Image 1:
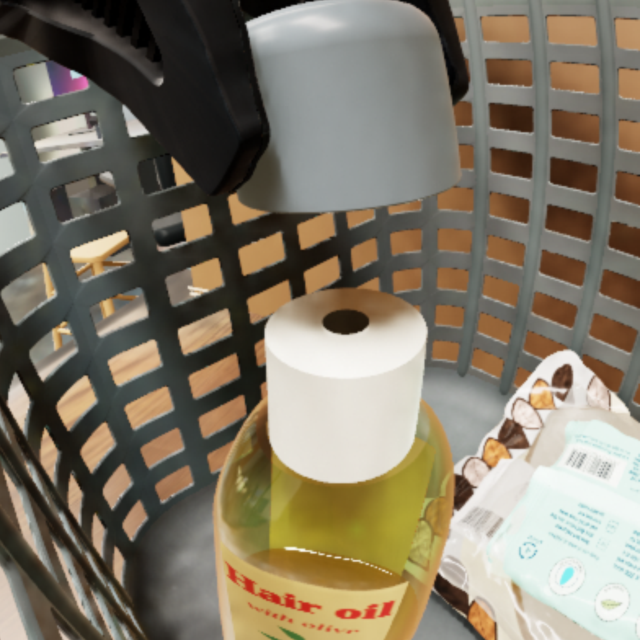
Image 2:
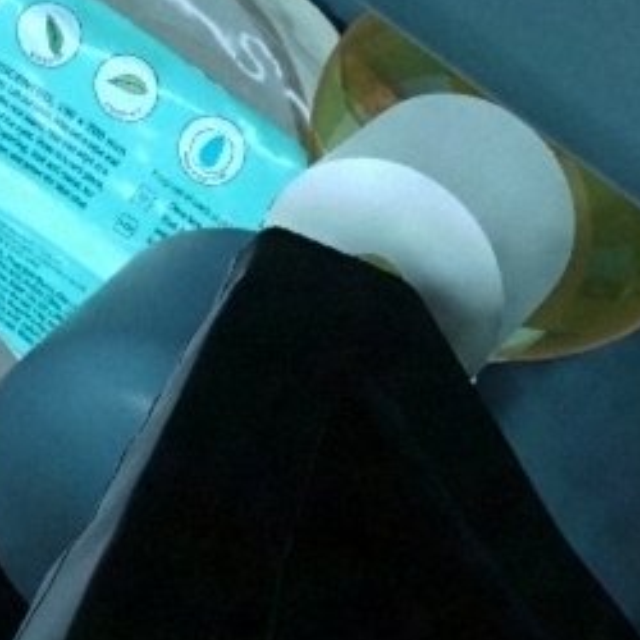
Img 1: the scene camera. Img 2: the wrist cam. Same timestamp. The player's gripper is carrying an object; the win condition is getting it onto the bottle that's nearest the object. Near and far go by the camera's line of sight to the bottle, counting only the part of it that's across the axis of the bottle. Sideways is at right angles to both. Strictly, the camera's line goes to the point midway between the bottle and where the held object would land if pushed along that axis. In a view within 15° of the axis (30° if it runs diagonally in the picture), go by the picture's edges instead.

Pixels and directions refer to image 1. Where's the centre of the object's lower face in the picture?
[349, 182]

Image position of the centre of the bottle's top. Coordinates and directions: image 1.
[346, 321]

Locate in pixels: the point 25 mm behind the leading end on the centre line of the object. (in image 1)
[316, 13]

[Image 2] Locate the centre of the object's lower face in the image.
[257, 397]

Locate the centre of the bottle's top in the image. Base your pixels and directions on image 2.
[371, 290]

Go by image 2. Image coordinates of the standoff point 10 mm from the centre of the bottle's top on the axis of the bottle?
[329, 329]

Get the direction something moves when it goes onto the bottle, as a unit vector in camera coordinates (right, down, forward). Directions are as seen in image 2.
[0.48, -0.41, 0.78]

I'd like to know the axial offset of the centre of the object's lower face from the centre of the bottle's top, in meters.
0.0228 m

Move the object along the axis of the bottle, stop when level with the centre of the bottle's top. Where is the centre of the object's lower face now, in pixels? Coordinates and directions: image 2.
[362, 300]

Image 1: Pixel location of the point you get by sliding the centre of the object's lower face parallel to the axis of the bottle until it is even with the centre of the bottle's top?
[353, 317]

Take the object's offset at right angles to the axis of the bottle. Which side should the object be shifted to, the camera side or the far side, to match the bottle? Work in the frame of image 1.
The camera side, 1.2 mm.

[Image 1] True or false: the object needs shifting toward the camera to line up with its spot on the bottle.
True

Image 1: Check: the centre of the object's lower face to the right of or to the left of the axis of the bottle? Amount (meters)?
right, 0.0012 m

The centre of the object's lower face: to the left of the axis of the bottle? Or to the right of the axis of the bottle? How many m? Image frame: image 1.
right, 0.0012 m
